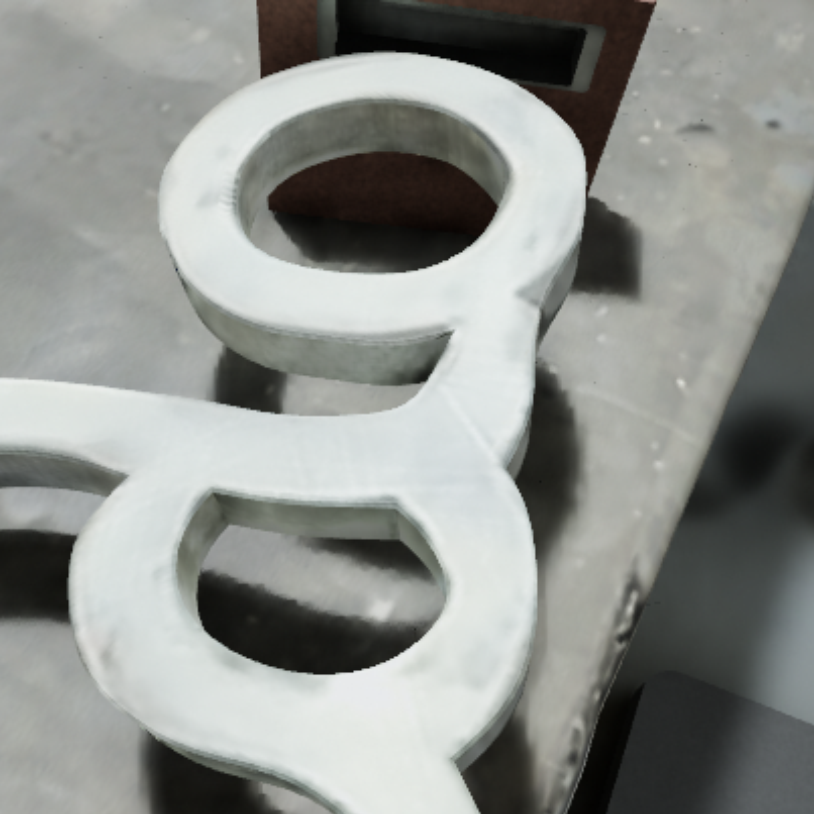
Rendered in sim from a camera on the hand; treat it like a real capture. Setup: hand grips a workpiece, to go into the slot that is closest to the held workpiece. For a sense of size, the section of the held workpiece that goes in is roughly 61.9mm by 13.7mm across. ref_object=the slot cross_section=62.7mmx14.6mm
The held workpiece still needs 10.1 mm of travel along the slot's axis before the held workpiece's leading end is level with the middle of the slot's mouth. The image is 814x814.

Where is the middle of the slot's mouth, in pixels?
(458, 42)
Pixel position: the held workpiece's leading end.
(373, 78)
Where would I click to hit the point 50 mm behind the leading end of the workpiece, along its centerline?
(357, 225)
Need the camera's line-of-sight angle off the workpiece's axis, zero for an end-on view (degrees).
34.9°
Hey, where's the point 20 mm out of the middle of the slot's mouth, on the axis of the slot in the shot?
(455, 96)
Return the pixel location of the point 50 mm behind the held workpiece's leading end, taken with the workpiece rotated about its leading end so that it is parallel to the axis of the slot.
(357, 224)
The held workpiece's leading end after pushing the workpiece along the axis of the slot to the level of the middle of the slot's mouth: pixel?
(376, 51)
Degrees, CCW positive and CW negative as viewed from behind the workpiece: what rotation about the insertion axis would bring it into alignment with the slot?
-10.4°
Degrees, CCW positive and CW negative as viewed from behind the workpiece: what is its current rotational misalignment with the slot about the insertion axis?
10.4°
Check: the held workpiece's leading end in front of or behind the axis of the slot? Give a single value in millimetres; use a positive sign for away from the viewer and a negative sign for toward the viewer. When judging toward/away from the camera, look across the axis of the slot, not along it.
4.2
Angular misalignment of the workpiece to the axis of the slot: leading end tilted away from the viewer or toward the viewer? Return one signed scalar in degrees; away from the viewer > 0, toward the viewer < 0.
-0.6
